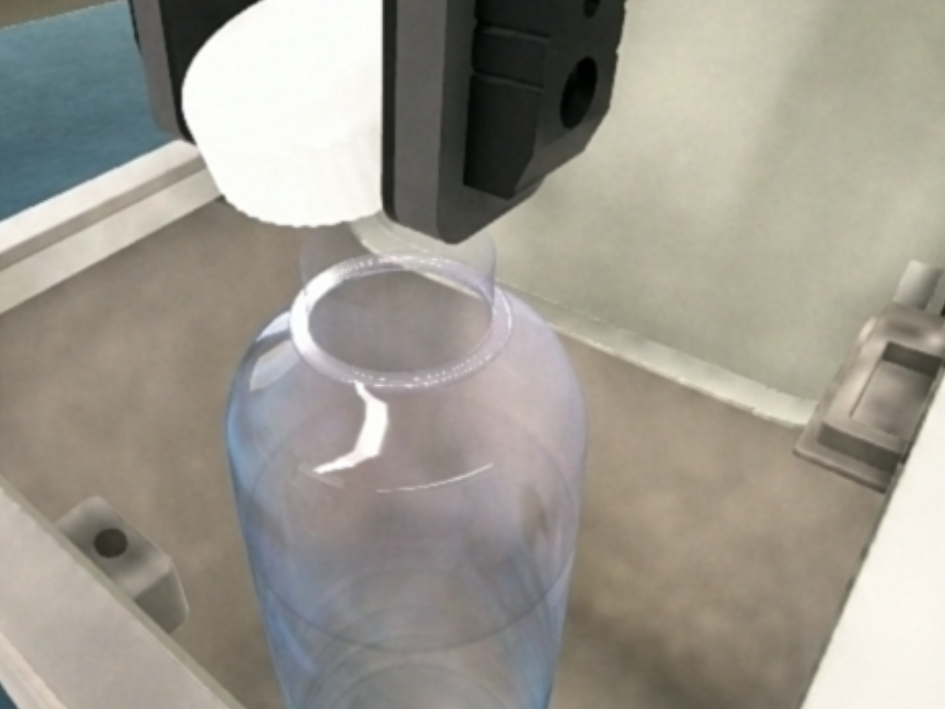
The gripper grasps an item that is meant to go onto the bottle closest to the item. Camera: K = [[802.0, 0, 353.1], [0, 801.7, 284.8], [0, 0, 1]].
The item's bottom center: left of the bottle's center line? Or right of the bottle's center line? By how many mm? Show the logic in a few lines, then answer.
Bottom at (341, 128), bottle at (399, 310)
Gap along the axis ≈ 28.1 mm
Pushed straight on, it lands at (357, 319)
Its miss has a component of 42.5 px left
Scale that way ≈ 7.32 px/mm
Offset = 42.5 / 7.32 = 5.8 mm
=> Left, 5.8 mm
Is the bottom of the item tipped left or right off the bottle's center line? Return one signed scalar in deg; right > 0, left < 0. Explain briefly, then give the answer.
Bottom at (341, 128)
10 mm back along its center line: (316, 56)
If it were straight, that would be at (334, 43)
The difference has a component of 18.5 px left
At about 9.28 px/mm, that's 18.5 / 9.28 = 2.0 mm
Its tail end leans asin(2.0 / 10) = 12° that way, so its bottom points right
=> 12
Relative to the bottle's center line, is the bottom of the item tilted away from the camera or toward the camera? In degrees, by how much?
Away, 13 degrees
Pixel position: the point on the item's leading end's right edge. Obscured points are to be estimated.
(477, 96)
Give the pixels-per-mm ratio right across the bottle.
7.3
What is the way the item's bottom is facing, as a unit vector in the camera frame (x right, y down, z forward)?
[0.26, 0.63, 0.73]
